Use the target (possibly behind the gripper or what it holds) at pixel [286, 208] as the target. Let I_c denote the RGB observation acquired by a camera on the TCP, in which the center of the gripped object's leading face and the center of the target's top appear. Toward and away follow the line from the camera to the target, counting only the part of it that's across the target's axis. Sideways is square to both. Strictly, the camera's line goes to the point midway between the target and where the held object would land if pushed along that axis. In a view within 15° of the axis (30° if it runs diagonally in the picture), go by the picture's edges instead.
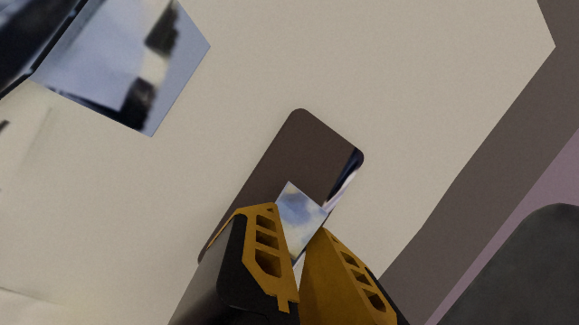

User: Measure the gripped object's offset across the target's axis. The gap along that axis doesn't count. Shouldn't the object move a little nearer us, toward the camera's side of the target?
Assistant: Yes

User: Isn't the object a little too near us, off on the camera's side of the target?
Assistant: No

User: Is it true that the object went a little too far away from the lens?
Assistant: Yes

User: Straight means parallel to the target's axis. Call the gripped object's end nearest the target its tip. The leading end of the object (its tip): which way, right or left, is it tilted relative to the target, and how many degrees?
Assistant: Right, 5°

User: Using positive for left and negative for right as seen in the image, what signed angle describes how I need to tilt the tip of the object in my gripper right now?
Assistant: 5°

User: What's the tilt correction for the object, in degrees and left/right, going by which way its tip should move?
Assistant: 5° left
